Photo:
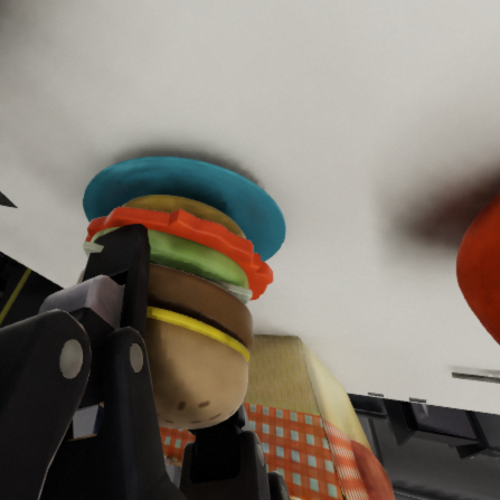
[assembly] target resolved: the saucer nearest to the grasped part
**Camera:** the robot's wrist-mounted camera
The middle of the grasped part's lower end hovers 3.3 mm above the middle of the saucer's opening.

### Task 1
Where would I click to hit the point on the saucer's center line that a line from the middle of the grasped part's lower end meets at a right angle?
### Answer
(178, 236)
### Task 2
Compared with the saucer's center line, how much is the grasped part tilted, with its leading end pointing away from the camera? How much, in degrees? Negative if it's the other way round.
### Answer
-1
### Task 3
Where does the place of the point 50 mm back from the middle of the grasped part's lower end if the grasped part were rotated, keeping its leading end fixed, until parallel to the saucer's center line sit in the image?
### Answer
(157, 359)
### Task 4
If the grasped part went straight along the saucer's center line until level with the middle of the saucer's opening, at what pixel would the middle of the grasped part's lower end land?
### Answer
(180, 224)
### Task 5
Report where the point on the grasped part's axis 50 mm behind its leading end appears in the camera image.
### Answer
(153, 359)
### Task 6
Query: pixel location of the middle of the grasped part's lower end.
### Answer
(179, 231)
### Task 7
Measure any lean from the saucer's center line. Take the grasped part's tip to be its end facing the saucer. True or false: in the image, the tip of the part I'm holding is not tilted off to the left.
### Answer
True
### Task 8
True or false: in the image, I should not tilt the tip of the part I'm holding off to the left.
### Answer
False
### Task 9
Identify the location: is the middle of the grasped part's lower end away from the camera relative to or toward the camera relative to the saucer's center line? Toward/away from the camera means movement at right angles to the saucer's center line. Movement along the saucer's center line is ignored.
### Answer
Toward
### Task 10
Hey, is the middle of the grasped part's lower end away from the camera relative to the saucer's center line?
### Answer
No
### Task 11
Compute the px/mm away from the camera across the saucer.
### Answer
1.0
